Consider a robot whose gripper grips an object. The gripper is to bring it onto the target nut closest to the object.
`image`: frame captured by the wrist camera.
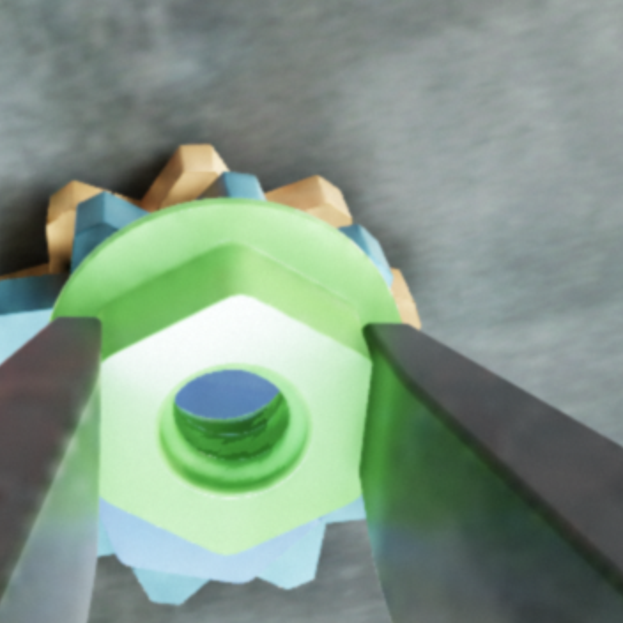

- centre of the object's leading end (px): (222, 360)
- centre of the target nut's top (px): (209, 484)
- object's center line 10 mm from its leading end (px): (231, 418)
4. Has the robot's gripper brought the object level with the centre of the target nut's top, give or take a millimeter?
no
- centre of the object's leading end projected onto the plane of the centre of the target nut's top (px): (220, 346)
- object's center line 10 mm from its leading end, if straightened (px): (231, 417)
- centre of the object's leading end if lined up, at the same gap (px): (211, 500)
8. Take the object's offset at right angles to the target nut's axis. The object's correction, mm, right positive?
-3 mm
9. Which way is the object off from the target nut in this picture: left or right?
right
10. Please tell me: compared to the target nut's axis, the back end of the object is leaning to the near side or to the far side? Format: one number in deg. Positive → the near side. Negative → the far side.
0
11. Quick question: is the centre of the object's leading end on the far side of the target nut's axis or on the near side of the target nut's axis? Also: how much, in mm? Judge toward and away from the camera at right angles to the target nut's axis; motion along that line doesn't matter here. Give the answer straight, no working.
16 mm to the near side
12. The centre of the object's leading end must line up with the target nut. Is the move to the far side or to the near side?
far side
